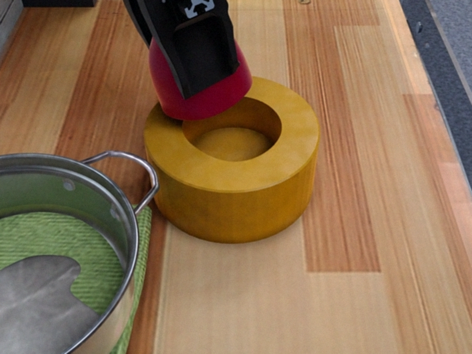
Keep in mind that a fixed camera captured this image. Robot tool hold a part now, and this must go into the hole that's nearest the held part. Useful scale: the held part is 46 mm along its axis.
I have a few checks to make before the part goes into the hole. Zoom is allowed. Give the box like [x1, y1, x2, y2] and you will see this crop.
[110, 0, 350, 240]
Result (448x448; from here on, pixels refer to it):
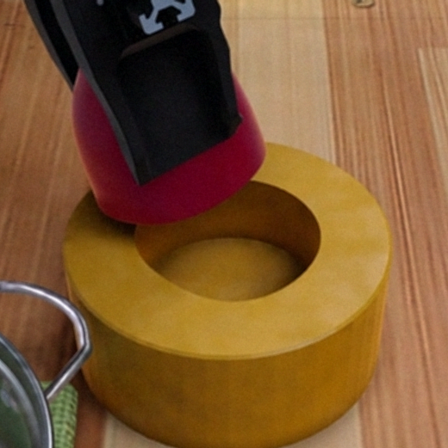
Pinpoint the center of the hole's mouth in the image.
[227, 235]
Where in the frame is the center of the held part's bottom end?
[181, 176]
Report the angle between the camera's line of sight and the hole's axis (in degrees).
48 degrees
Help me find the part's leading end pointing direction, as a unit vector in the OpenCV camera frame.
[0.31, 0.76, 0.57]
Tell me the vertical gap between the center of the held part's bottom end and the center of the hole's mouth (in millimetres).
7.5 mm
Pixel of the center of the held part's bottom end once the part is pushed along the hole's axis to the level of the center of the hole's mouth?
[182, 201]
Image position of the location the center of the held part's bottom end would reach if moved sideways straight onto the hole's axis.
[227, 211]
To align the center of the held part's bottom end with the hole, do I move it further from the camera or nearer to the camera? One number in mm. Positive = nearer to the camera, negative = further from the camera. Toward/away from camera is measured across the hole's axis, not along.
+13.0
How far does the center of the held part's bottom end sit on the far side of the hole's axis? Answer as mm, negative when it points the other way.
+13.0
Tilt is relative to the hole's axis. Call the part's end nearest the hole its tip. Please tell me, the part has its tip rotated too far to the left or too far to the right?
Too far to the right.
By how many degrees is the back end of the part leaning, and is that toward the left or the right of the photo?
18°, toward the left.
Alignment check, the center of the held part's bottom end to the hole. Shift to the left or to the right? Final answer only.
right
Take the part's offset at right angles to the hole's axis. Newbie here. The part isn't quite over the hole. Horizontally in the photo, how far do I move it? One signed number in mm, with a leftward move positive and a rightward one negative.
-10.3 mm
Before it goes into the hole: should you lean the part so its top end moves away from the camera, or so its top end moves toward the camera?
toward
